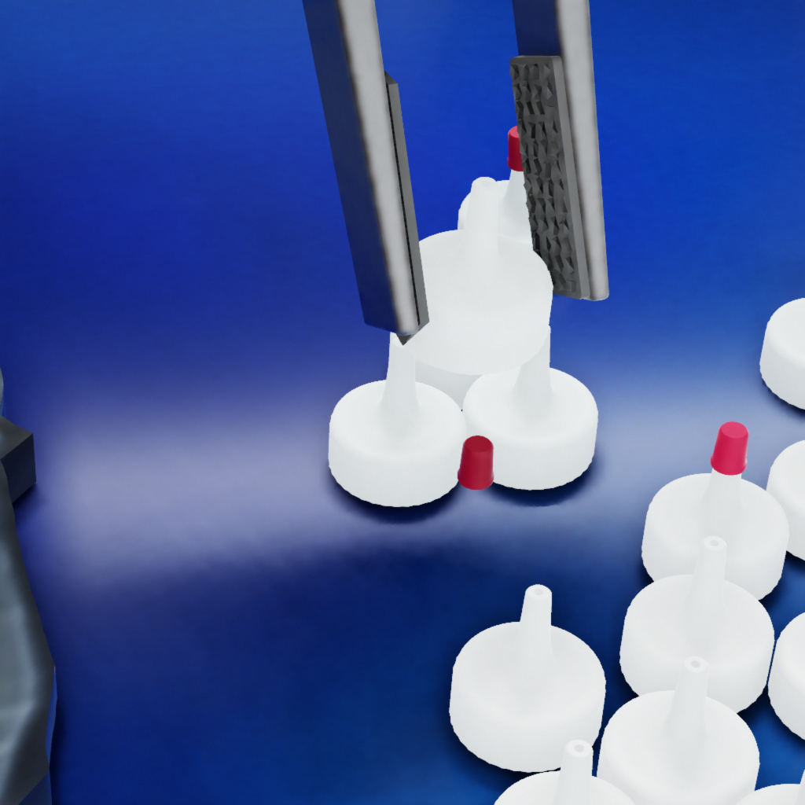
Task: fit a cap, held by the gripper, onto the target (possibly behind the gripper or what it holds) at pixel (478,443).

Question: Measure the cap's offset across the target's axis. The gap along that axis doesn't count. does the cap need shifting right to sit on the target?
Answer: yes
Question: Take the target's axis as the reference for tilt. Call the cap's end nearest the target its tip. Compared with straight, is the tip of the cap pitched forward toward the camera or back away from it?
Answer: The tip is pitched back away from the camera.
